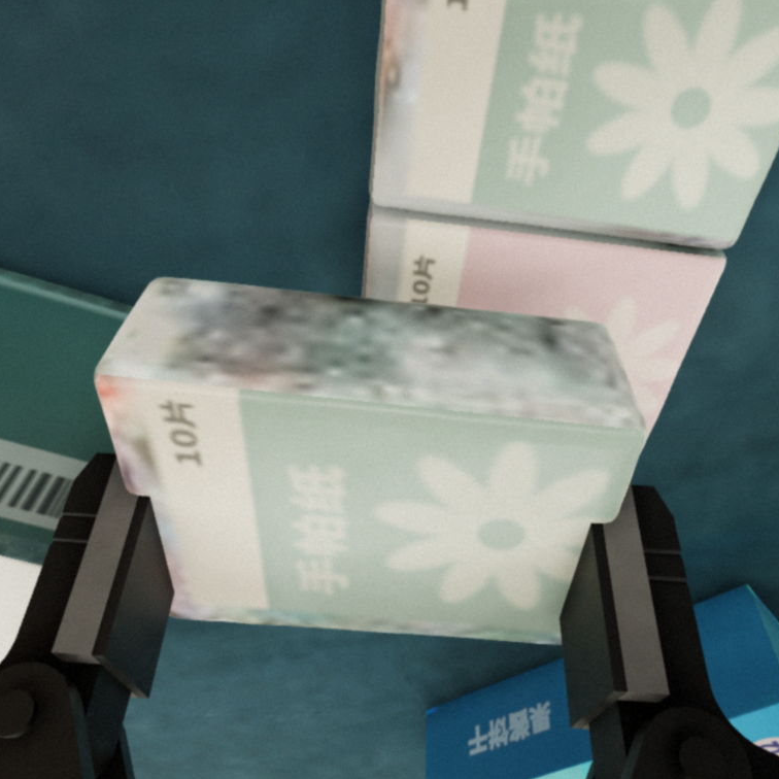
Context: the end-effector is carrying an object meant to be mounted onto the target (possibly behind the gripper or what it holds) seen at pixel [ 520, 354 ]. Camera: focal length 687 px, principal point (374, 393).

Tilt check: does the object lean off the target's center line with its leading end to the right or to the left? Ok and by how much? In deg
0 deg

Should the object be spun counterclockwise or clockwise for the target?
Clockwise

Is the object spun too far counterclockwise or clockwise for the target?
Counterclockwise

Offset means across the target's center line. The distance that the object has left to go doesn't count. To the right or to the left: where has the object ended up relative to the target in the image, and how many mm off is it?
To the left, 28 mm

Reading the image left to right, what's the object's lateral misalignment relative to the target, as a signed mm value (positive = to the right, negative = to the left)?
-28 mm

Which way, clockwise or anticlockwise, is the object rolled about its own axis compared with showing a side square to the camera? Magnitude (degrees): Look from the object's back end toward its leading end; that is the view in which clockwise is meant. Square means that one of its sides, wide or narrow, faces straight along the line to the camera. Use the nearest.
anticlockwise, 2 deg

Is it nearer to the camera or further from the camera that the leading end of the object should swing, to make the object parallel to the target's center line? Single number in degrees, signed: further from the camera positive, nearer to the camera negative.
1

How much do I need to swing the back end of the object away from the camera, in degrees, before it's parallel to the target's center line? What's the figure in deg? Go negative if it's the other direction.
-1

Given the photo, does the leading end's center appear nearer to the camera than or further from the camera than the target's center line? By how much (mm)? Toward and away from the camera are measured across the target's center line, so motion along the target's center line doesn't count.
nearer, 10 mm

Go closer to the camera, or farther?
Farther.
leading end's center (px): (376, 414)
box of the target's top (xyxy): [350, 218, 731, 462]
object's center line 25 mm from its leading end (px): (368, 523)
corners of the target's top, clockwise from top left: (372, 218), (731, 258), (639, 462), (350, 431)
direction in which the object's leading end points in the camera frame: [0.06, -0.62, 0.78]

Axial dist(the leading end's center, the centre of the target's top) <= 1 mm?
no
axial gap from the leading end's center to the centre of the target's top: 30 mm
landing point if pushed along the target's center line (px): (383, 327)
